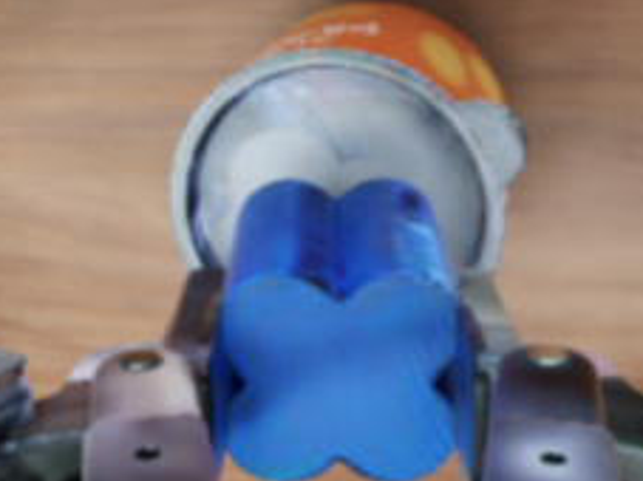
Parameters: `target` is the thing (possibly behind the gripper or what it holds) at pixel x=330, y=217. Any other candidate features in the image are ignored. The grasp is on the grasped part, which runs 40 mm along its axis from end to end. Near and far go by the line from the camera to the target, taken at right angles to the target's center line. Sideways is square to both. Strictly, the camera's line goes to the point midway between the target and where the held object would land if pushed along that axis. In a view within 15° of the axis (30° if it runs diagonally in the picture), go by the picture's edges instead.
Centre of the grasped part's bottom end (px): (335, 270)
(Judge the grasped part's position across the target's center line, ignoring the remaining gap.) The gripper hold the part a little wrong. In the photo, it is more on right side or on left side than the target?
Right side
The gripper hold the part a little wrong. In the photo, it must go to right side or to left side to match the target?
Left side
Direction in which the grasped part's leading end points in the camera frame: [0.02, -0.38, 0.92]
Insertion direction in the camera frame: [0.22, -0.36, 0.91]
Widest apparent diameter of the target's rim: 303 px
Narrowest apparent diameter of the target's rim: 275 px
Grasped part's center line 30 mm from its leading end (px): (338, 350)
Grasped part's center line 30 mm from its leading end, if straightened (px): (300, 346)
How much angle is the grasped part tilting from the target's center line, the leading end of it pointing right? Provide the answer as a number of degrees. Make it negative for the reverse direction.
-11
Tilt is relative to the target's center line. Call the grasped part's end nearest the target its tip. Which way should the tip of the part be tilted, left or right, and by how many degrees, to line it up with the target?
Right, 11 degrees
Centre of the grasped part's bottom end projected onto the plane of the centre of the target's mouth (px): (341, 258)
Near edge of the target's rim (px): (395, 83)
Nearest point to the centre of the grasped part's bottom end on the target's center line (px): (324, 228)
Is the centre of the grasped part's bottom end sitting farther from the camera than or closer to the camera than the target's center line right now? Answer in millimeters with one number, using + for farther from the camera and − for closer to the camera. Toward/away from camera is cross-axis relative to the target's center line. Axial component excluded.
6.7
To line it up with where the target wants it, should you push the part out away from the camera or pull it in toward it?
Pull in
